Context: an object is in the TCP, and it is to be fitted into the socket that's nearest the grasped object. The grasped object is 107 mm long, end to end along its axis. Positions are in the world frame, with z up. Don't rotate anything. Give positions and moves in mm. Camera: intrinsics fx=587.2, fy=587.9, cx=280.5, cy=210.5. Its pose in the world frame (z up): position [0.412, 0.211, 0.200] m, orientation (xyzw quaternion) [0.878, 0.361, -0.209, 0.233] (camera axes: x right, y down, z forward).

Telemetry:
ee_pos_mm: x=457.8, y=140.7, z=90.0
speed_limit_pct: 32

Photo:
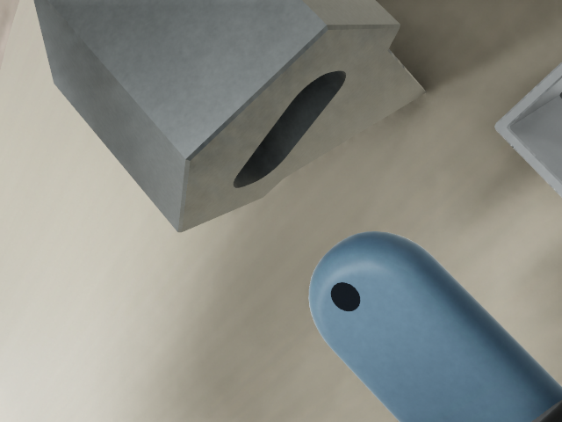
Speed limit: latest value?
32%
